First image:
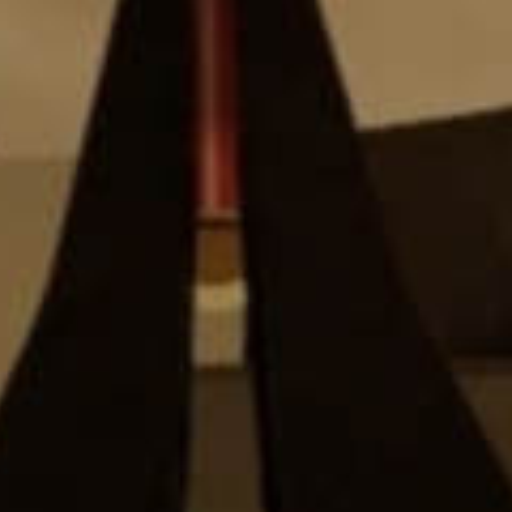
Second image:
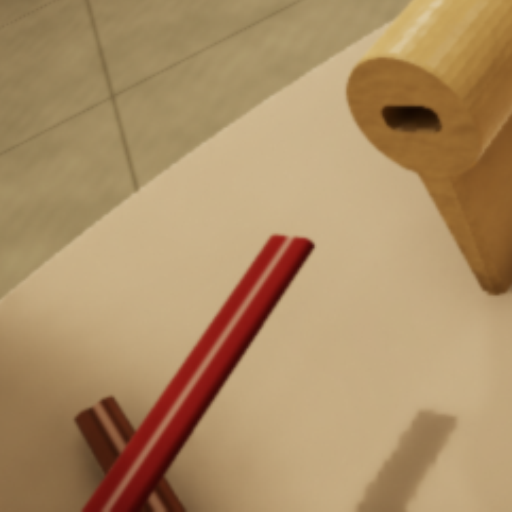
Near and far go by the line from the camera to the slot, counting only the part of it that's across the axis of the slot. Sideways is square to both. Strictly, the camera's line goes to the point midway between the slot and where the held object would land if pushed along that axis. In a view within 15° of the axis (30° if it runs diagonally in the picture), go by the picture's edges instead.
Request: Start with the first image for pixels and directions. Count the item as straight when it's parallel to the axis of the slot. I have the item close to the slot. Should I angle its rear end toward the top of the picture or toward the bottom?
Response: Bottom

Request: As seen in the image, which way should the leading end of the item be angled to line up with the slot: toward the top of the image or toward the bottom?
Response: top

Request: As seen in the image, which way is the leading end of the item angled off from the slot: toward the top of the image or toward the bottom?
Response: bottom

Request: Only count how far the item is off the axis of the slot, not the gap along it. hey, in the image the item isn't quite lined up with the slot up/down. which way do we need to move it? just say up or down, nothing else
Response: up
